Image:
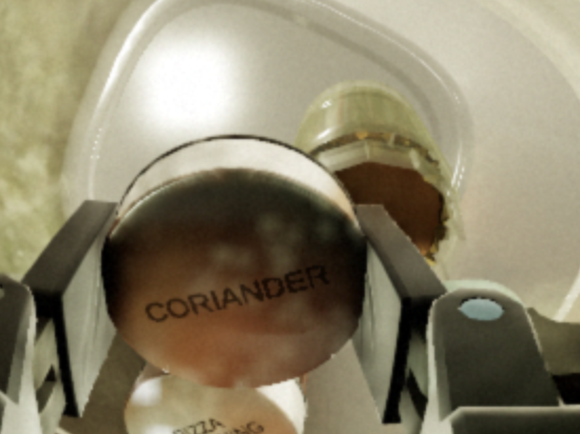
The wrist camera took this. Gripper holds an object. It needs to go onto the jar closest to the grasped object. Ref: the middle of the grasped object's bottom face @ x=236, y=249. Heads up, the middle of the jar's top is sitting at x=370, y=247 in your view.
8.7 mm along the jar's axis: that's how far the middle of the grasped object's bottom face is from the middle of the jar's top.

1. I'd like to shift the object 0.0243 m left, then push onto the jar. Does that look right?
Not yet. That move goes the wrong way. Swing the object's back end 11 degrees left and 2 degrees closer to the camera, pivoting on its leading end. Move the object 0.0243 m right. Then guide it straight on.

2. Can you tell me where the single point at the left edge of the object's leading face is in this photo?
x=113, y=235

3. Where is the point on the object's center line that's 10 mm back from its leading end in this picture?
x=236, y=280

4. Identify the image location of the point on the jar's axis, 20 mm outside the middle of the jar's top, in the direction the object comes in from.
x=374, y=302

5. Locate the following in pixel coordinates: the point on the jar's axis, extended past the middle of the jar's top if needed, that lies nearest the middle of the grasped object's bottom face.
x=371, y=269

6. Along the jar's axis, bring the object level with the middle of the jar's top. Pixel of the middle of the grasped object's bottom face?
x=245, y=230

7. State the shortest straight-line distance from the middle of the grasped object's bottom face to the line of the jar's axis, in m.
0.0243 m
